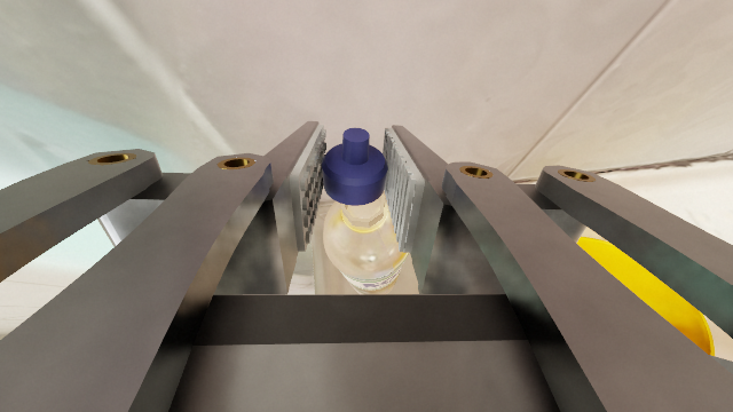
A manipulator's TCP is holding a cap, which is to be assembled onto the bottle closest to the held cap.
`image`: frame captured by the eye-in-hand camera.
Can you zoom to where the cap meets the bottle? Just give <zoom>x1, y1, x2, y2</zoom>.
<zoom>290, 120, 430, 260</zoom>
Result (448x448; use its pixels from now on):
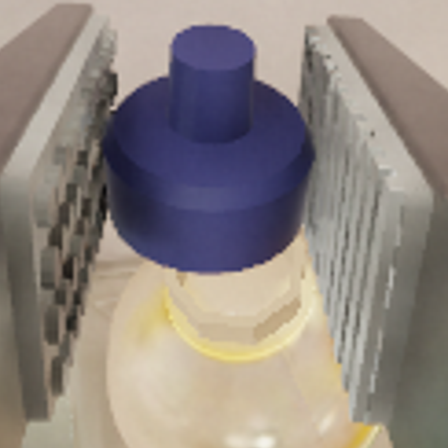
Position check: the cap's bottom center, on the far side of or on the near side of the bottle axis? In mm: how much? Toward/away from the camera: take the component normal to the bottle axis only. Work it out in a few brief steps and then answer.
Bottom at (207, 201), bottle at (236, 262)
Gap along the axis ≈ 11.5 mm
Pushed straight on, it lands at (215, 243)
Its miss has a component of 22.1 px to the far side
Scale that way ≈ 6.4 px/mm
Offset = 22.1 / 6.4 = 3.5 mm
Answer: far side, 3.5 mm
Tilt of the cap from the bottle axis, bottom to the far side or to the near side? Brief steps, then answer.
Bottom at (207, 201)
20 mm back along its center line: (212, 63)
If it were straight, that would be at (189, 101)
The difference has a component of 40.0 px to the far side
At about 7.55 px/mm, that's 40.0 / 7.55 = 5.3 mm
Its rear end leans asin(5.3 / 20) = 15° that way, so its bottom points to the near side
Answer: near side
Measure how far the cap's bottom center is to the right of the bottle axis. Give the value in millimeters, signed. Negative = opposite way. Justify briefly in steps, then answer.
Bottom at (207, 201), bottle at (236, 262)
Gap along the axis ≈ 11.5 mm
Pushed straight on, it lands at (215, 243)
Its miss has a component of 18.0 px left
Scale that way ≈ 7.21 px/mm
Offset = 18.0 / 7.21 = 2.5 mm
Answer: -2.5
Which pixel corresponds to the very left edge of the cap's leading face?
(107, 205)
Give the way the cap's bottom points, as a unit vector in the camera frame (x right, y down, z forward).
[-0.06, 0.67, 0.74]
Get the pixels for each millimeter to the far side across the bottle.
6.5
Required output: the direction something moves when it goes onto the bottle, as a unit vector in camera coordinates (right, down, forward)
[0.05, 0.43, 0.90]
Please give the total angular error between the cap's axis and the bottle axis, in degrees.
18 deg
